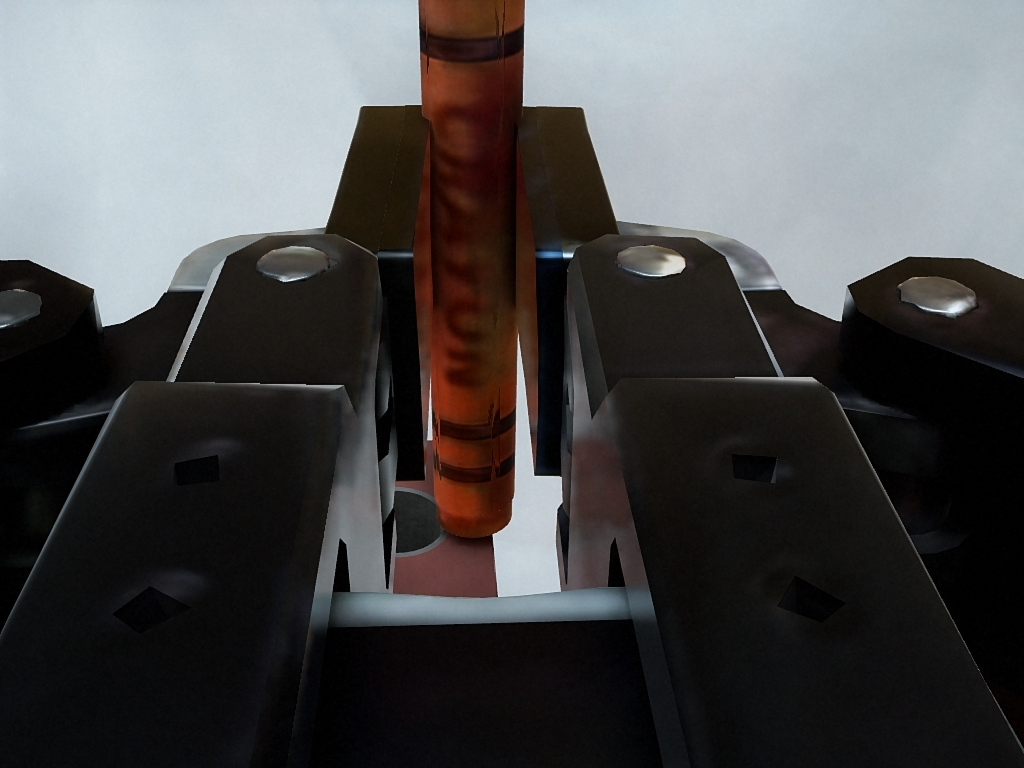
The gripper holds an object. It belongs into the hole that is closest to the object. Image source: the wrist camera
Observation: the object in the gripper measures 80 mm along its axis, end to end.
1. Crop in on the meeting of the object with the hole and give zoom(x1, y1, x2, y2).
zoom(250, 220, 690, 660)
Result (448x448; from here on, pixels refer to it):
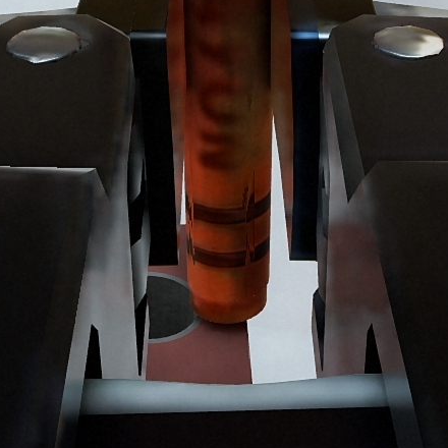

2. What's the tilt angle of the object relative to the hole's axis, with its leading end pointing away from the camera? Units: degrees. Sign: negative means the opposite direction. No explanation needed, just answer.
-7

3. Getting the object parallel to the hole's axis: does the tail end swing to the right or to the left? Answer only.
Right

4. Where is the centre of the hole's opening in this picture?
x=148, y=306

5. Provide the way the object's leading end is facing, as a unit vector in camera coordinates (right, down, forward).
[-0.01, 0.81, 0.58]

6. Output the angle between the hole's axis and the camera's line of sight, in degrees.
40

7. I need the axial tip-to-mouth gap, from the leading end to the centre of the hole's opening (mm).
1.0

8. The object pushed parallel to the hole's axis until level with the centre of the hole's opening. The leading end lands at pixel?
x=228, y=310
